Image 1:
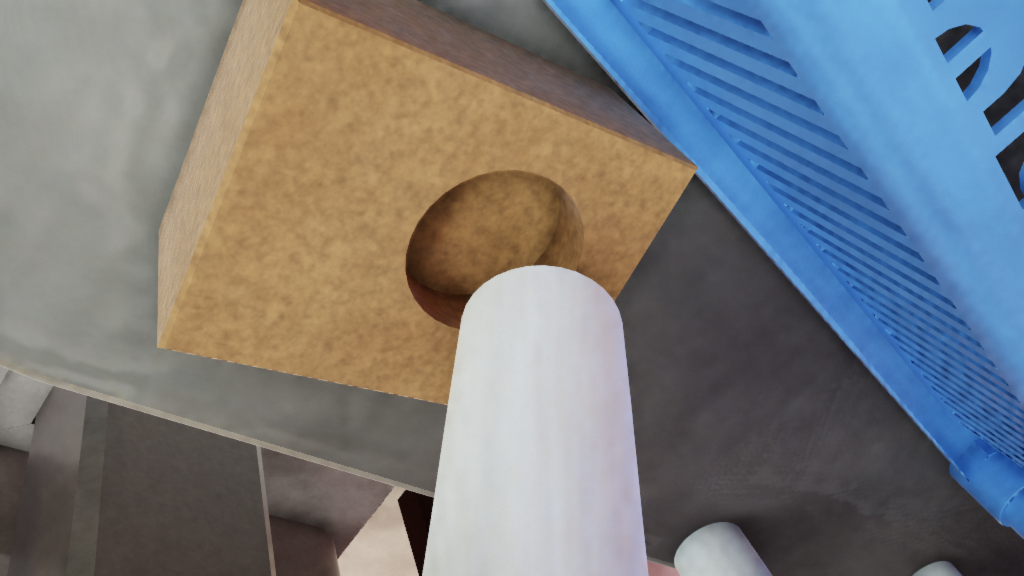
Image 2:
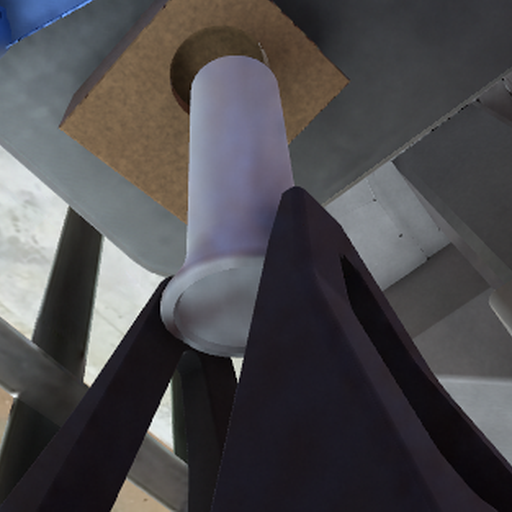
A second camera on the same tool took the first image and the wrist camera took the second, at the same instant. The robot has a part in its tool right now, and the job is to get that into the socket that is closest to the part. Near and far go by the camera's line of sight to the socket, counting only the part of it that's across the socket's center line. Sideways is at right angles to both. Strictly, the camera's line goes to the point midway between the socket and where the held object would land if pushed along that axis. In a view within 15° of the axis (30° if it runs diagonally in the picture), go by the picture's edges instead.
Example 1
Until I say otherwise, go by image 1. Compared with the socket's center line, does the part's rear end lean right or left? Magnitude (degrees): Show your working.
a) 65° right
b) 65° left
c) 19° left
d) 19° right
Leading end at (541,329)
30 mm back along its center line: (537,501)
If it were straight, that would be at (633,487)
The difference has a component of 89.9 px left
At about 9.14 px/mm, that's 89.9 / 9.14 = 9.8 mm
Its rear end leans asin(9.8 / 30) = 19° that way, so its leading end points right
So: c

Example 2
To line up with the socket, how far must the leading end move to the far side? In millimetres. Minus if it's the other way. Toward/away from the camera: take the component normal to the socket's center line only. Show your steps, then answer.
Image 1: leading end at (541,329), socket at (497,255)
Image 2: leading end at (234,91), socket at (220,77)
Let g be the gap along the axis, d the offset away from image 1's camera, and s the offset to the right in image 1
s ≈ 0.1 mm
In image 1 it looks 11.8 mm out along the axis: 0.59 g + 0.81 d = 11.8
In image 2 it looks 2.0 mm across the axis (right is positive): 0.98 d + 0.18 s = 2.0
Solving: g = 17.2 mm, d = 2.0 mm
So: -2.0

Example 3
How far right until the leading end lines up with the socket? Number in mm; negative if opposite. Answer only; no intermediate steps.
-0.1

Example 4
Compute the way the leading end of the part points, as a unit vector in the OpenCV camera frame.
[0.04, -0.58, 0.81]

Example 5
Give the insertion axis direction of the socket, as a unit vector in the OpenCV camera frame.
[-0.31, -0.54, 0.78]

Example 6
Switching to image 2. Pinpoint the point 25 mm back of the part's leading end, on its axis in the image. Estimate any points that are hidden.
(239,157)

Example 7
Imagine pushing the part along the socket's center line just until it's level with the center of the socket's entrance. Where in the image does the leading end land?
(227,75)

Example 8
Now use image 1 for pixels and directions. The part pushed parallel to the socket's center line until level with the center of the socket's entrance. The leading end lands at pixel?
(503,264)

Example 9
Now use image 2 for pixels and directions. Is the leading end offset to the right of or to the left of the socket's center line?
right

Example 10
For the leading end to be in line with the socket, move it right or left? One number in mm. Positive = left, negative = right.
2.0
